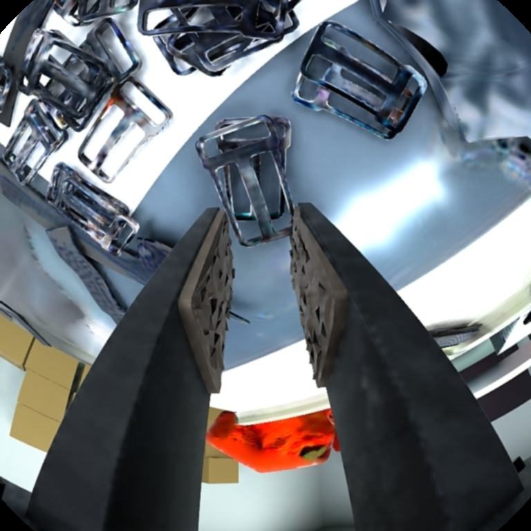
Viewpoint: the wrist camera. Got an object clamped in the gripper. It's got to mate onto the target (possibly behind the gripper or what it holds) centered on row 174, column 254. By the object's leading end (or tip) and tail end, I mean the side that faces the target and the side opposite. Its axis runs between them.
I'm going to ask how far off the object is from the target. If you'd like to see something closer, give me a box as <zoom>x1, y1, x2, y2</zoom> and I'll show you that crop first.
<zoom>110, 0, 360, 250</zoom>
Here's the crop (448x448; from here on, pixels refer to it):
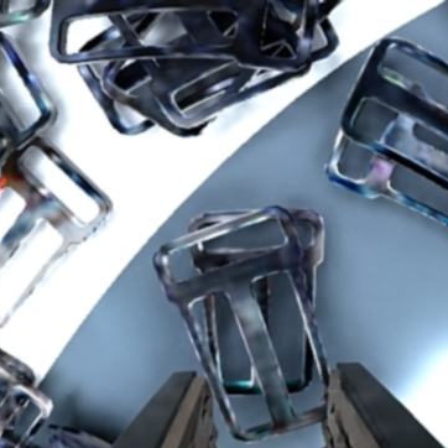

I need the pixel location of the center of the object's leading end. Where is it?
(254, 329)

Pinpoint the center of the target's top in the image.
(259, 311)

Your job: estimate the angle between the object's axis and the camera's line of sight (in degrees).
10°

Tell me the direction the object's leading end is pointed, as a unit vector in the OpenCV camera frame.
[-0.04, -0.49, 0.87]

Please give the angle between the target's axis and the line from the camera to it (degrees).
23°

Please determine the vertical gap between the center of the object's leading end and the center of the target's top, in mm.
7.2 mm

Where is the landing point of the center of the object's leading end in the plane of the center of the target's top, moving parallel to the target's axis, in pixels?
(255, 312)

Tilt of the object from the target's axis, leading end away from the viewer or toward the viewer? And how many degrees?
Away, 15°

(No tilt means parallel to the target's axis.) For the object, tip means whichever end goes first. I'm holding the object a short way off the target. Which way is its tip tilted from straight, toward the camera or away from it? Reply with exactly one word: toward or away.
away

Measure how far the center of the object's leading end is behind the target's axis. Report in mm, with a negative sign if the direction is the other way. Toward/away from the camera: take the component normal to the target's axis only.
0.2
